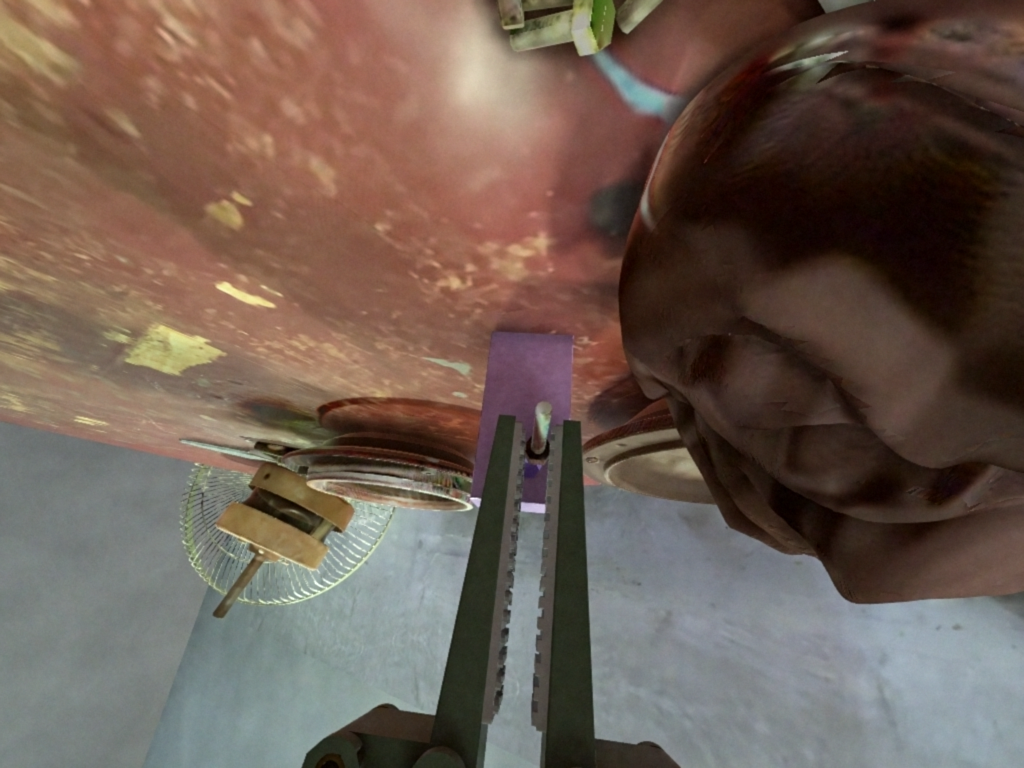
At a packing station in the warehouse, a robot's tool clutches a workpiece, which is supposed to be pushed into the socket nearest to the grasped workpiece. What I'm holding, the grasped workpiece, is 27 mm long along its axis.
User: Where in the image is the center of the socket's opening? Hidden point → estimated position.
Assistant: (527, 465)

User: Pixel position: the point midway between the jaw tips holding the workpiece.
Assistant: (538, 443)

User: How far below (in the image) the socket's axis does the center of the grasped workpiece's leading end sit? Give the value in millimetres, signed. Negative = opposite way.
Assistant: 2

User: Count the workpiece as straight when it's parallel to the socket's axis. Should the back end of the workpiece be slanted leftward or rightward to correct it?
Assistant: It should be slanted leftward.

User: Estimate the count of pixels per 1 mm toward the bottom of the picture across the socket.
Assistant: 2.7

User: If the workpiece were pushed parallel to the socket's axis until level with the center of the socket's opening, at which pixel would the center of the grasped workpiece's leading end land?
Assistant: (537, 471)

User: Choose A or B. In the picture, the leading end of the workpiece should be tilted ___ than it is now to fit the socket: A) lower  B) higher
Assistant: B

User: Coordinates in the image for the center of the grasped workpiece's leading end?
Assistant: (537, 453)

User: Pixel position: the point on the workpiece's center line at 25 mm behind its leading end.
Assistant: (540, 411)

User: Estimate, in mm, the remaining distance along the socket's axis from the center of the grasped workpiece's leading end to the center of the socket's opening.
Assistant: Hard to tell from nearly end-on: roughly 15 to 31 mm. A side view would help.

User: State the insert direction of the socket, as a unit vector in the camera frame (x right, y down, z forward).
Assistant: [0.06, 0.41, 0.91]
